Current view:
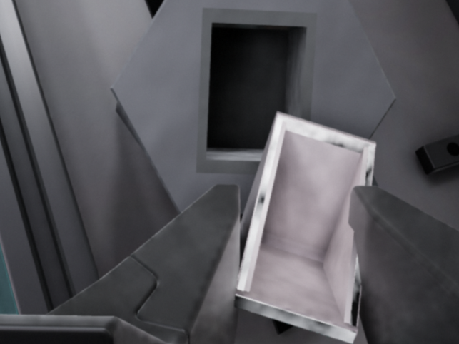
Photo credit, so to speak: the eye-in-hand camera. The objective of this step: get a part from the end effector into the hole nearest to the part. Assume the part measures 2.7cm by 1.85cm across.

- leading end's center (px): [301, 194]
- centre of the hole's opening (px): [256, 93]
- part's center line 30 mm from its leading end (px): [321, 240]
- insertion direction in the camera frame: [-0.07, -0.14, 0.99]
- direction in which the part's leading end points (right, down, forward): [0.06, -0.14, 0.99]
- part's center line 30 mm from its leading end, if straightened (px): [348, 239]
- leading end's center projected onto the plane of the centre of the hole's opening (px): [285, 178]
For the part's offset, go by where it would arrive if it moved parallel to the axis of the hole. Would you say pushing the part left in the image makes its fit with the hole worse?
No
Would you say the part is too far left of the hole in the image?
No
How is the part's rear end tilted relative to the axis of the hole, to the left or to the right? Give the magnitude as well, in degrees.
left, 7.3°
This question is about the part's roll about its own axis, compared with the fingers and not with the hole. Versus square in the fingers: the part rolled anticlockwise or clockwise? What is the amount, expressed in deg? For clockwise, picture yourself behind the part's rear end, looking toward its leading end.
clockwise, 17.1°
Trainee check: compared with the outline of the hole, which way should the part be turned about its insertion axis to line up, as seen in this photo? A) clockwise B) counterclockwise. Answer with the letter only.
B
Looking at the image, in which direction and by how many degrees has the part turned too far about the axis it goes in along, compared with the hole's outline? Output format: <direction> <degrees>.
clockwise 14.7
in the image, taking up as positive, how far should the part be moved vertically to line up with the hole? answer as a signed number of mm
+17.9 mm
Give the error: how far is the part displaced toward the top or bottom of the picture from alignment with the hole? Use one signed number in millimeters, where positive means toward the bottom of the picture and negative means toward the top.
+17.9 mm
